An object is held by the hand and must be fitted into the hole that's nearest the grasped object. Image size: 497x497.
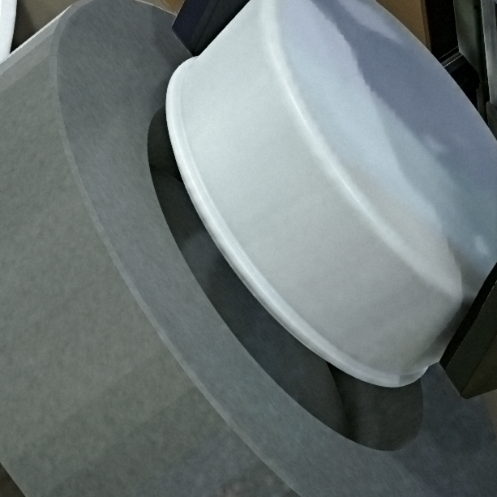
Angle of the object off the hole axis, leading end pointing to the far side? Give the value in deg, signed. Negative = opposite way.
2
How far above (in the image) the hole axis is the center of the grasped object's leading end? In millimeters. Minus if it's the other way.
6.2
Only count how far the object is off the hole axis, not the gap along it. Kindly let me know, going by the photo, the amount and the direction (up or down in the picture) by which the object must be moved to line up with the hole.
Down, 6.2 mm
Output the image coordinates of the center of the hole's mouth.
[288, 272]
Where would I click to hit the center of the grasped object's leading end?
[290, 227]
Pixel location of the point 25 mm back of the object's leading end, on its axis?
[398, 148]
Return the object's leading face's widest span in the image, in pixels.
379 px
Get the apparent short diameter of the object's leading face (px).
147 px
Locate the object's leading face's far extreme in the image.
[347, 186]
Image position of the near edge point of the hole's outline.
[223, 321]
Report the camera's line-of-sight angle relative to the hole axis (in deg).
69 deg
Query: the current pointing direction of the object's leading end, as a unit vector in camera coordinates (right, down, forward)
[-0.72, 0.55, 0.43]
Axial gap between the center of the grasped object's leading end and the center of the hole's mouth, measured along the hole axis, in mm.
5.0 mm
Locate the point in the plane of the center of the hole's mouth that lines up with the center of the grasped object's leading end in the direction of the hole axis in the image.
[269, 243]
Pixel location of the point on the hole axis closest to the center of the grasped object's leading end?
[310, 257]
